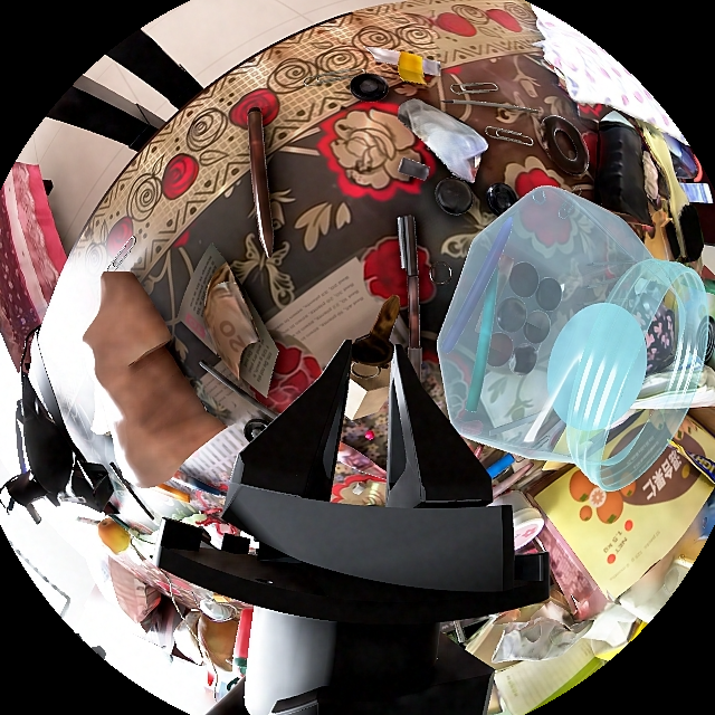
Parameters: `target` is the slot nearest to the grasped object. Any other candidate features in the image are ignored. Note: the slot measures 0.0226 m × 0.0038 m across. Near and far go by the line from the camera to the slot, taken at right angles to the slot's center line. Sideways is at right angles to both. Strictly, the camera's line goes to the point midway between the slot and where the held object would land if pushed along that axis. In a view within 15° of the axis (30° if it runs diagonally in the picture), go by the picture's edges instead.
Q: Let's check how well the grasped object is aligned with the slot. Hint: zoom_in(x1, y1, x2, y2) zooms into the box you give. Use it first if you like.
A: zoom_in(290, 290, 440, 440)
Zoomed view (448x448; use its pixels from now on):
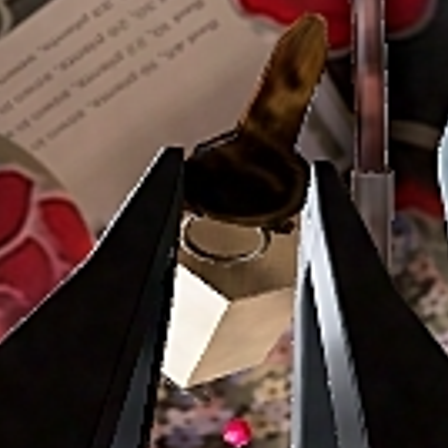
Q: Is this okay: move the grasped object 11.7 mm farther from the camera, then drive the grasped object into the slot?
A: Yes. It's already straight, so go ahead.
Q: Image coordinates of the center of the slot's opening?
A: [237, 215]
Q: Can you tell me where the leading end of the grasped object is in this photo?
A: [213, 261]
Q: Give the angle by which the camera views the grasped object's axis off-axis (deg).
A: 36 deg
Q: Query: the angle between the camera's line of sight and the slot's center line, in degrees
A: 39 deg
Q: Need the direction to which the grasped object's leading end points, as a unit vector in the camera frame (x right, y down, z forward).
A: [-0.22, 0.60, 0.77]
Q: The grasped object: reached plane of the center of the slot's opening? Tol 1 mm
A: Yes
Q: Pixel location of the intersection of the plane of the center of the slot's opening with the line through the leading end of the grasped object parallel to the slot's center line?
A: [213, 262]
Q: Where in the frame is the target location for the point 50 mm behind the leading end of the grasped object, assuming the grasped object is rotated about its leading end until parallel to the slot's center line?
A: [306, 54]
